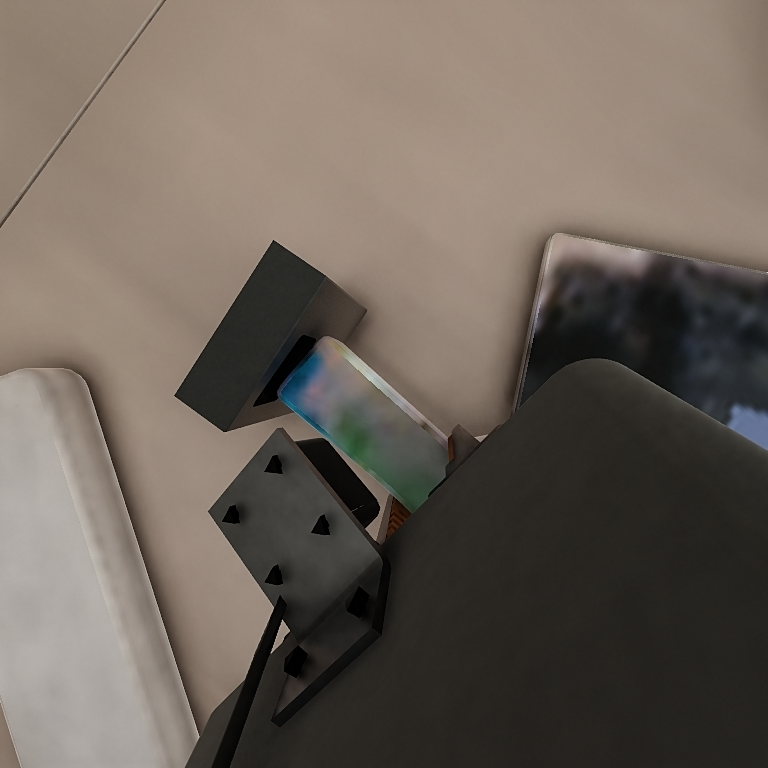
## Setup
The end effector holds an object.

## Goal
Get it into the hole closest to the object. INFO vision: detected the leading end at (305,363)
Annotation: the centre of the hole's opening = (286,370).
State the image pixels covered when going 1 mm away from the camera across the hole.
0.7

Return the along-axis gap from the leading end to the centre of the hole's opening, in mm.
2.3 mm

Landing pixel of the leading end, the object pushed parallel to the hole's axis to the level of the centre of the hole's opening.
(301,359)

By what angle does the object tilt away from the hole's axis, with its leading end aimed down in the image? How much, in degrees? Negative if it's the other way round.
-6

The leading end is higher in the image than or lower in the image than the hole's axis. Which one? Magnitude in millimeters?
Higher, 6.7 mm

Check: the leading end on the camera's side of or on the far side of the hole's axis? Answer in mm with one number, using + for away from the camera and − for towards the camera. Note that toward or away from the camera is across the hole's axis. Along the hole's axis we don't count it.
7.9

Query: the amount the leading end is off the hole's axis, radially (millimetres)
10.4 mm
